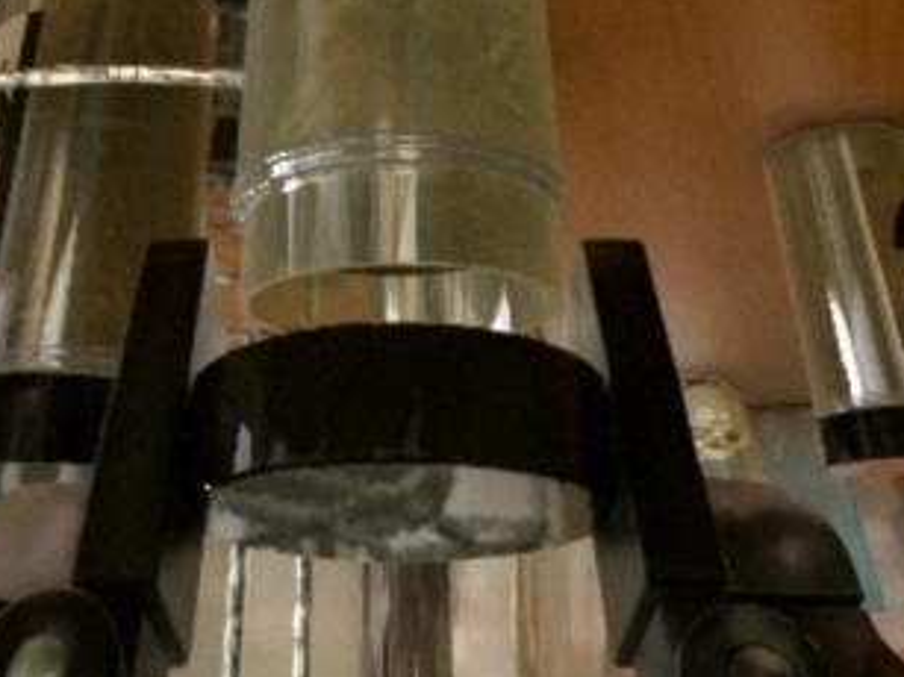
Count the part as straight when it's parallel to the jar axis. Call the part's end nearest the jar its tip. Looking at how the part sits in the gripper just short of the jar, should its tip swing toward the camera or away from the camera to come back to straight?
Its tip should swing 8.1° toward the camera.

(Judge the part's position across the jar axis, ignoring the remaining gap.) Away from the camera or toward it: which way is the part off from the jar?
toward

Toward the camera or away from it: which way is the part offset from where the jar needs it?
Toward

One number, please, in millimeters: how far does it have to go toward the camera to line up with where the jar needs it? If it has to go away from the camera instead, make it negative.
-9.7 mm
